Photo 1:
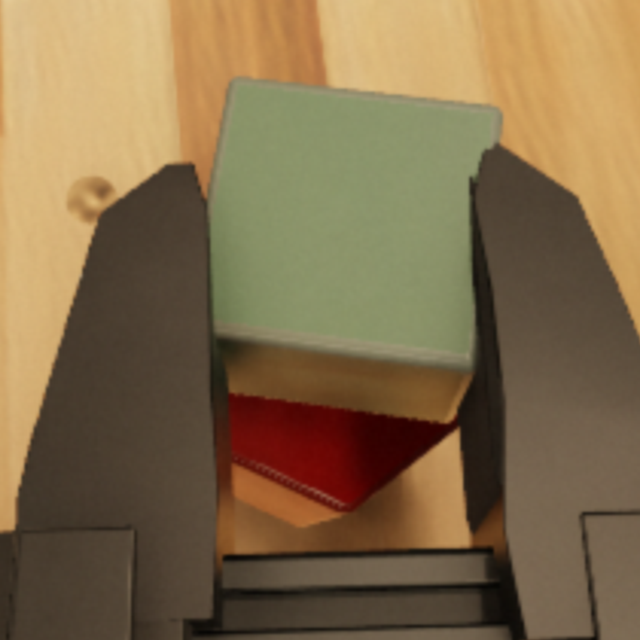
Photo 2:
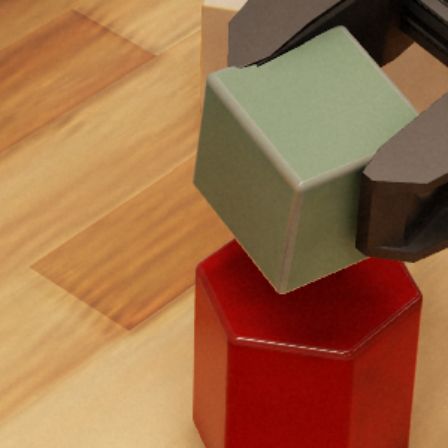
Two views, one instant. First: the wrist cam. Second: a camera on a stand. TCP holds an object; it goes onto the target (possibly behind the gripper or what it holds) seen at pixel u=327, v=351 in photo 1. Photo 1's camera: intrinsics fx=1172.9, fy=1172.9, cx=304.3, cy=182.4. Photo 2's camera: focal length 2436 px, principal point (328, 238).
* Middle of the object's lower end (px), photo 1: (346, 293)
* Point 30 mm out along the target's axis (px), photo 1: (368, 296)
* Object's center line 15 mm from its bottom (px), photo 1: (344, 254)
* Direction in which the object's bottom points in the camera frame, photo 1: [0.04, 0.38, 0.92]
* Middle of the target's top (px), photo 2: (309, 279)
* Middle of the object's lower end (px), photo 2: (301, 212)
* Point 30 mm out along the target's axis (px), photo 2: (316, 151)
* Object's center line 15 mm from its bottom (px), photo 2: (312, 156)
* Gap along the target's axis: 18 mm
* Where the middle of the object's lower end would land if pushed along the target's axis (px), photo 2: (297, 288)
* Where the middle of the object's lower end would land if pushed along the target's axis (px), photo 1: (323, 326)
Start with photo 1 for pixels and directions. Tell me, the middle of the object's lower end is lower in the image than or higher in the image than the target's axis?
Higher
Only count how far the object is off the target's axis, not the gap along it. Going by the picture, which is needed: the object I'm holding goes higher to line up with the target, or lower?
lower
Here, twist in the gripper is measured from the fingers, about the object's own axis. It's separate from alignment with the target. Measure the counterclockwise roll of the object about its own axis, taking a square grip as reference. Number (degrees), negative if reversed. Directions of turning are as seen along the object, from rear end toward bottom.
-10
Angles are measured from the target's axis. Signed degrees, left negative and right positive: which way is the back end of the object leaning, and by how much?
-10°
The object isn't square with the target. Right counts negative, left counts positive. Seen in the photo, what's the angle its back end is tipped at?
10°
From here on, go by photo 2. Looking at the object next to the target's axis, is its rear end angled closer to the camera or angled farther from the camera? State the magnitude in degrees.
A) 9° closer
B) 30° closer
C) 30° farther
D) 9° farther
A
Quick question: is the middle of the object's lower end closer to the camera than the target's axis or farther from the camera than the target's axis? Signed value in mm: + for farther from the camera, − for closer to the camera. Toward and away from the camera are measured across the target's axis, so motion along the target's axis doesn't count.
-3
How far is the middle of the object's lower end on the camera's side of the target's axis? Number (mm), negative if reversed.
3
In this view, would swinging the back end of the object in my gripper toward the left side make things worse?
No
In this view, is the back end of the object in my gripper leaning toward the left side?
No
